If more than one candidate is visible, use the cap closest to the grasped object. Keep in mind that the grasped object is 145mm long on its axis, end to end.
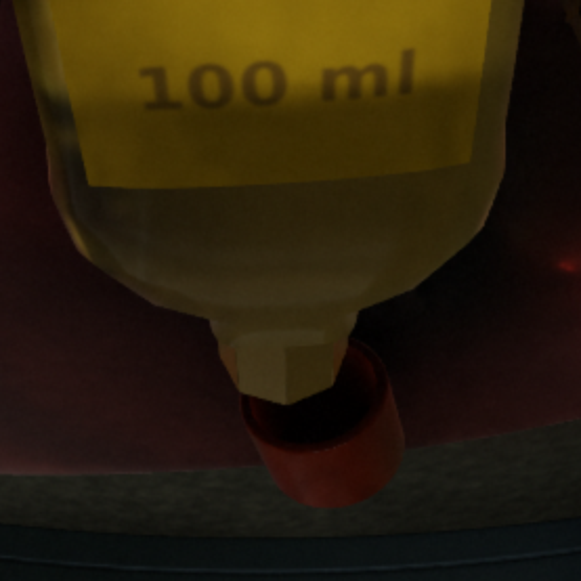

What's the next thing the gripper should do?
Swing the grasped object's rear end 10 deg left and 6 deg away from the camera, pivoting on its leading end. Move the grasped object 1.7 mm right and 1.2 mm away from the camera. Then push it straight in.
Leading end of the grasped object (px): [283, 351]
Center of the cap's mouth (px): [312, 390]
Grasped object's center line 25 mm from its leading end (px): [279, 235]
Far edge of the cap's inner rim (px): [293, 343]
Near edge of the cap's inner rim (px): [332, 439]
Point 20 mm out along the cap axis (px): [280, 307]
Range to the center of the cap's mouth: 14.7 cm
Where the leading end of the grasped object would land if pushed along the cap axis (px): [303, 401]
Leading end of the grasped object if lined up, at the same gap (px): [293, 340]
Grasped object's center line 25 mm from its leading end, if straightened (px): [235, 228]
